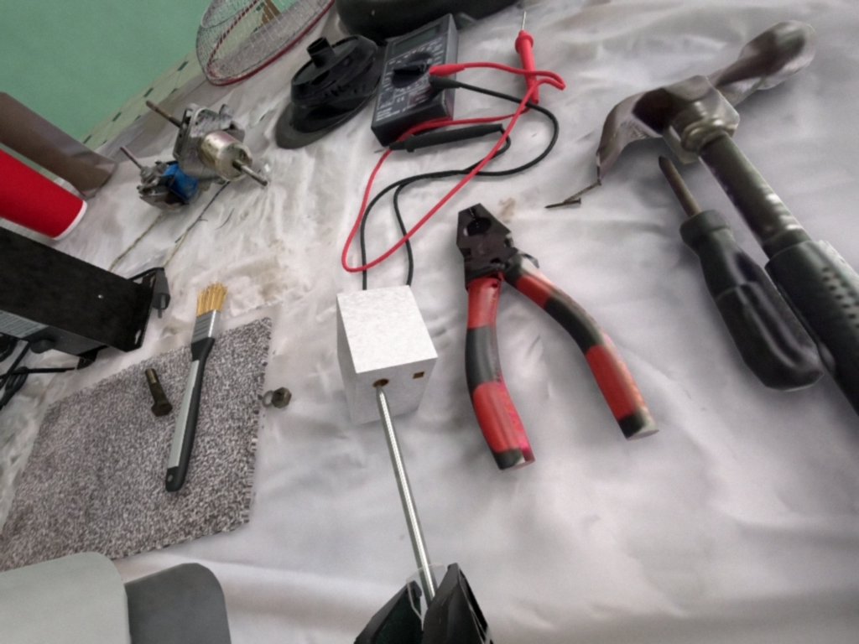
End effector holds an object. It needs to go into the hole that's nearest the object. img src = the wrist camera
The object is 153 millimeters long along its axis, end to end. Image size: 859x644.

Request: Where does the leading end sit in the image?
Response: [378, 386]
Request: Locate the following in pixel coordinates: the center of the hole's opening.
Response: [380, 383]
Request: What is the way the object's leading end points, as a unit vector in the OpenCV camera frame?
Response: [-0.30, -0.73, 0.61]
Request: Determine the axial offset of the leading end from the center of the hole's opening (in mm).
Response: 2.7
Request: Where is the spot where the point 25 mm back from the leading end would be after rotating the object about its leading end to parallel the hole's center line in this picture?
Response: [392, 436]
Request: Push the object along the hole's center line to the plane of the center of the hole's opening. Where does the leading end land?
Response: [377, 381]
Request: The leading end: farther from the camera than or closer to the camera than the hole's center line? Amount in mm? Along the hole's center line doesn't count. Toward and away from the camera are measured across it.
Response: 2.6 mm closer
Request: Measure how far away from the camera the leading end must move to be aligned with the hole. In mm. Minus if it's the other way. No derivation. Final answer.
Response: 2.6
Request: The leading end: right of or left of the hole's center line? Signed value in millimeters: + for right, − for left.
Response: -1.6
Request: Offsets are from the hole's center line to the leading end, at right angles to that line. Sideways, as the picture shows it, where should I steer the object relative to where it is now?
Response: Further right
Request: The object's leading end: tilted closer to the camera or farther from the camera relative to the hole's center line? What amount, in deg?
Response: 4.6 deg farther
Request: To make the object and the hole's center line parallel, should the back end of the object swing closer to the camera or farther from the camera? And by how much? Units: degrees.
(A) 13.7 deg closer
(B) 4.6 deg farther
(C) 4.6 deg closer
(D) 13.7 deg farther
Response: B
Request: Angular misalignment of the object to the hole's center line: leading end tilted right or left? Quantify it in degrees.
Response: 1.2 deg right
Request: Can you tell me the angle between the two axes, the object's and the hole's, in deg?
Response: 4.7
